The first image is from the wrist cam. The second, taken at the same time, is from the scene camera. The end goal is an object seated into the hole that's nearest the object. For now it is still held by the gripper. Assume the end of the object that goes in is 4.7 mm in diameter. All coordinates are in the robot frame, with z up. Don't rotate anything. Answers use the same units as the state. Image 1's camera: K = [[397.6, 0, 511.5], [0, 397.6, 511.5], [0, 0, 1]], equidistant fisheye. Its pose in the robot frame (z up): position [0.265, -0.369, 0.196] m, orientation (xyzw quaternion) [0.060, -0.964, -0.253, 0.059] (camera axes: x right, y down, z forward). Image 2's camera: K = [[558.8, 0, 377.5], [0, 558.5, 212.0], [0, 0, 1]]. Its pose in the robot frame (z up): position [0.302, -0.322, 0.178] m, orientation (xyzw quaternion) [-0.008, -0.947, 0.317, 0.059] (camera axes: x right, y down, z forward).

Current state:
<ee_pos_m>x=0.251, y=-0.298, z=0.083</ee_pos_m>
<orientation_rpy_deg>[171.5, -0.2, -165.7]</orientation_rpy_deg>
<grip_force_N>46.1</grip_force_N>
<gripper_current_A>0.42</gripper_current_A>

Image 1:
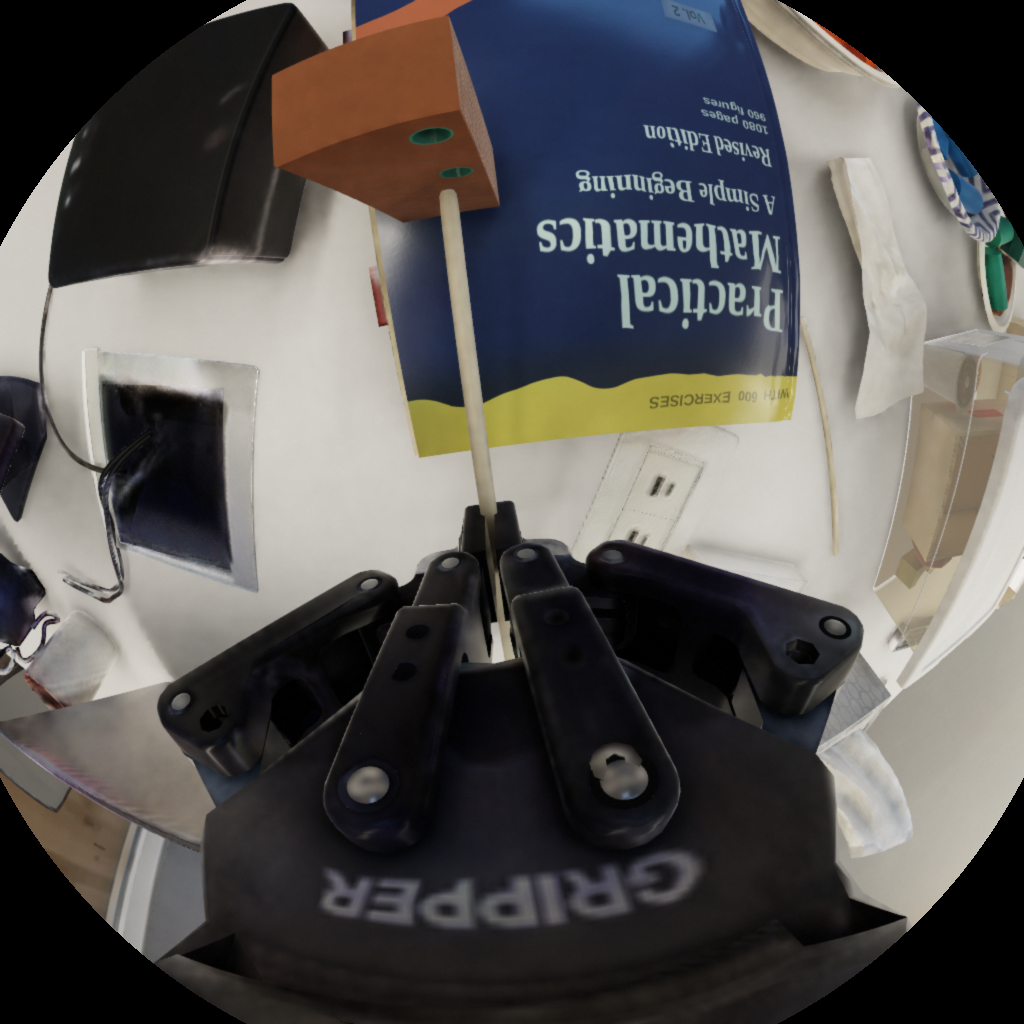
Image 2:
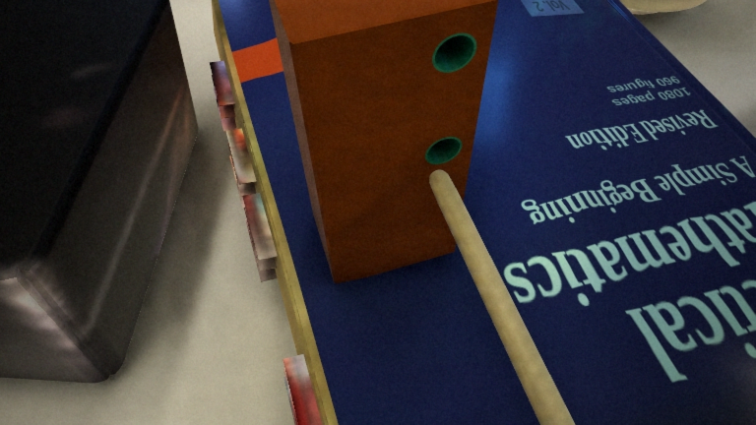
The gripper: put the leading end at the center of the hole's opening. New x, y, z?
x=0.249, y=-0.303, z=0.085
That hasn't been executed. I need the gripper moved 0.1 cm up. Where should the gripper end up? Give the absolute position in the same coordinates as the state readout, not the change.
x=0.251, y=-0.298, z=0.084
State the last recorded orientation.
[171.5, -0.2, -165.7]
